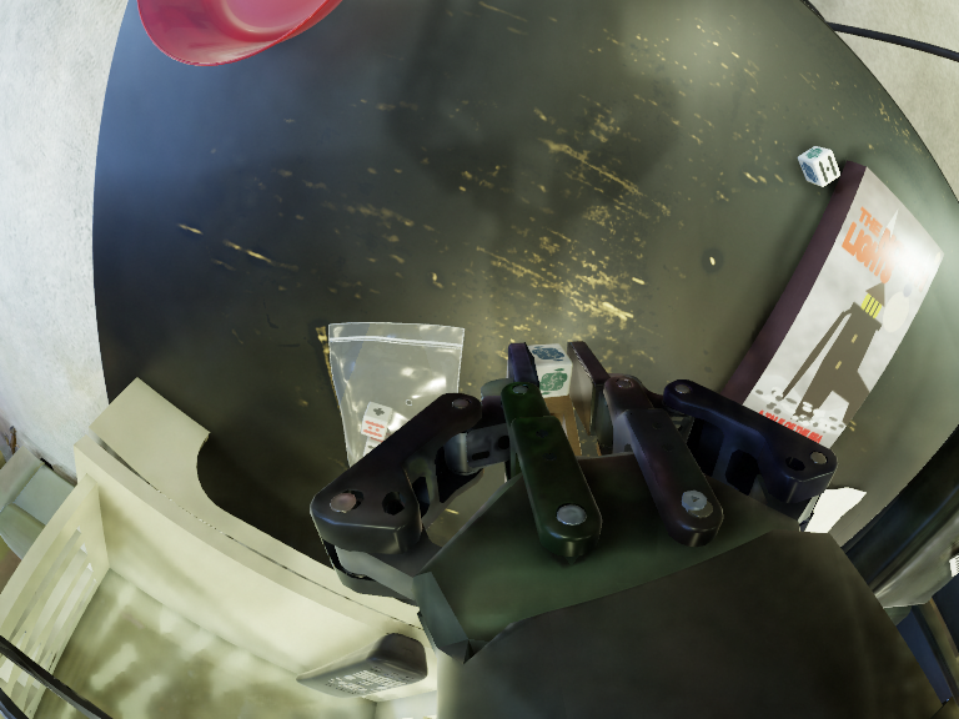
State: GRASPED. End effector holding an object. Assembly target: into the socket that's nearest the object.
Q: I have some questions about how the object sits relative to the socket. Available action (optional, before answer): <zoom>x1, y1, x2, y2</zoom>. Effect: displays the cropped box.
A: <zoom>470, 340, 620, 490</zoom>
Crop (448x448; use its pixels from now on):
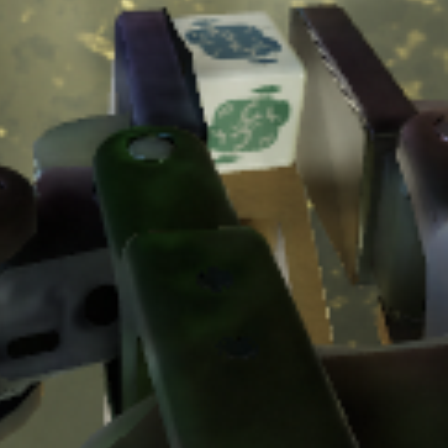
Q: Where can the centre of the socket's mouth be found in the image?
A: [219, 258]
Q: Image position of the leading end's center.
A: [221, 140]
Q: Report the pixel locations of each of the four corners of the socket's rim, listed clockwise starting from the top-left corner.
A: [151, 213], [279, 218], [293, 305], [154, 300]
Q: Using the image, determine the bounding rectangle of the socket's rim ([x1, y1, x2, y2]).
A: [151, 213, 293, 305]
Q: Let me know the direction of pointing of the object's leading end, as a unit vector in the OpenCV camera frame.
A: [-0.03, 0.85, 0.52]
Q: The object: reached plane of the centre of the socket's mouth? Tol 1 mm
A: No
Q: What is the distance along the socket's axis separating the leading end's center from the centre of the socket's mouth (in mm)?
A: 24.4 mm
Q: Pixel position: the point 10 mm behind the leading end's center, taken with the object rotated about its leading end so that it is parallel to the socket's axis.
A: [229, 79]
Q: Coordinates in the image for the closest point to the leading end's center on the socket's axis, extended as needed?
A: [239, 125]
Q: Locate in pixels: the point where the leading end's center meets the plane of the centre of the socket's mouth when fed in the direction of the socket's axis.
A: [203, 274]
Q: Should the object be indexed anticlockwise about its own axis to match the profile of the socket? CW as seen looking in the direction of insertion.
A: No
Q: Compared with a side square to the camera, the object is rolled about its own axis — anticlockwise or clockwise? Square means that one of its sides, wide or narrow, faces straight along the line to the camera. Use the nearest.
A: Anticlockwise
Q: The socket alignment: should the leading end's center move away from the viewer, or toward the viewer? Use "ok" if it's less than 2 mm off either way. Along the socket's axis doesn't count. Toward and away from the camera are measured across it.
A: Away
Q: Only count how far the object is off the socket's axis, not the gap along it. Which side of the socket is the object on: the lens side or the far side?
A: the lens side
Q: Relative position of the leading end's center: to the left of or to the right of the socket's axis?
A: Left
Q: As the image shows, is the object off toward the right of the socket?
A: No
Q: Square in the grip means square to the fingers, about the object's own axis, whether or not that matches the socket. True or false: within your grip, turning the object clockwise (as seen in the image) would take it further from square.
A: False
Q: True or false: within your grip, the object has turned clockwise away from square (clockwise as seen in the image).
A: False
